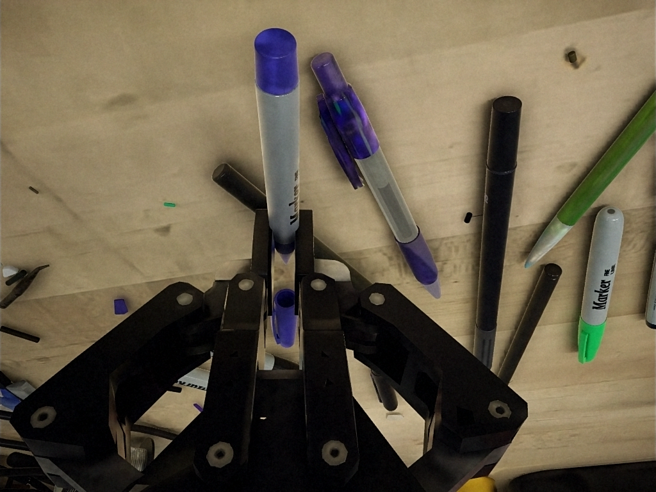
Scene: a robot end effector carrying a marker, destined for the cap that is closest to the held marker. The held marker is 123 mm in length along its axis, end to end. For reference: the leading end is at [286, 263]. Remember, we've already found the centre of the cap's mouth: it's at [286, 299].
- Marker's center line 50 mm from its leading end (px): [283, 208]
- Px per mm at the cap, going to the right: 2.1
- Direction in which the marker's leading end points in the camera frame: [-0.06, 0.42, 0.90]
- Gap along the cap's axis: 28.8 mm
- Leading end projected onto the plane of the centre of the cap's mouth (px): [286, 295]
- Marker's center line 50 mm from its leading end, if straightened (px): [284, 187]
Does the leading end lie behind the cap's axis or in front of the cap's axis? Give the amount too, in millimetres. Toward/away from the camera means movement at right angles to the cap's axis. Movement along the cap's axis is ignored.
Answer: Behind, 1.9 mm
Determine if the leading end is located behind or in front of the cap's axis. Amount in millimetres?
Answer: Behind, 1.9 mm
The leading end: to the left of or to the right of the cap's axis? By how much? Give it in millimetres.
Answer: Right, 0.3 mm
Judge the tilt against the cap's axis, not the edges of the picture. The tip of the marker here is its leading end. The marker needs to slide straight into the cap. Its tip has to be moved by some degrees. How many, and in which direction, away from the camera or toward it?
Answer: 10 degrees, toward the camera.
